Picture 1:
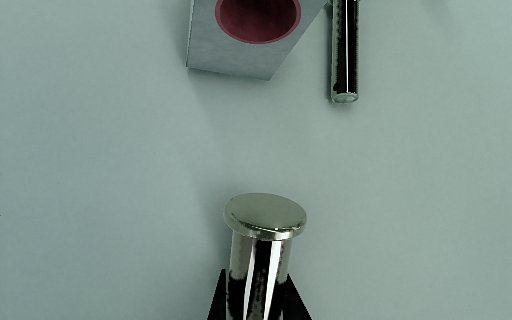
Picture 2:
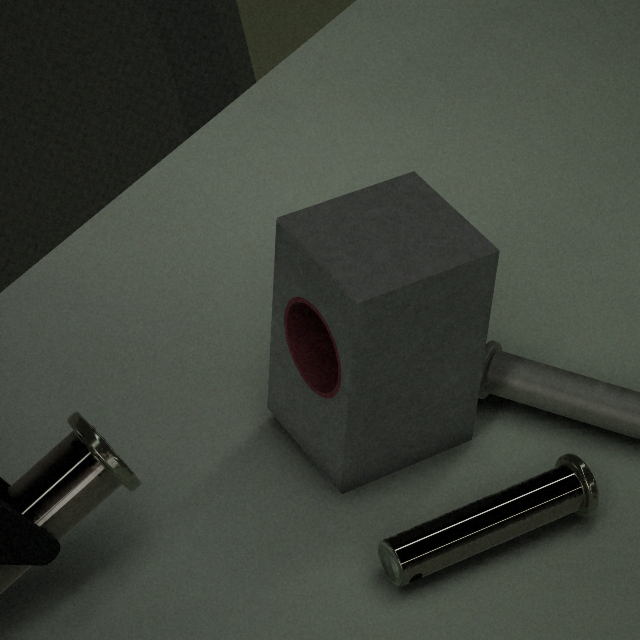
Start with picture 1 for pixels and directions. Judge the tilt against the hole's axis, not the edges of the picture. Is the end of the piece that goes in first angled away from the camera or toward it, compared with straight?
toward

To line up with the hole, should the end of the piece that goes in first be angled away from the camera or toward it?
away

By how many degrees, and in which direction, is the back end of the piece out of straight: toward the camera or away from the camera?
28°, away from the camera

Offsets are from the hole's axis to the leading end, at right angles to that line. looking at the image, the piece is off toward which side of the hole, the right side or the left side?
the right side

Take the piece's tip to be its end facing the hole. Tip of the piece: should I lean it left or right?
Left.

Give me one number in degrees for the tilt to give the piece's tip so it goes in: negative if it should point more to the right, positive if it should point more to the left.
+6°

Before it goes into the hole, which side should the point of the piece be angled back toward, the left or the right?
It should be angled back toward the left.

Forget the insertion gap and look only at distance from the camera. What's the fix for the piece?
Move it toward the camera.

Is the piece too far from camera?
Yes
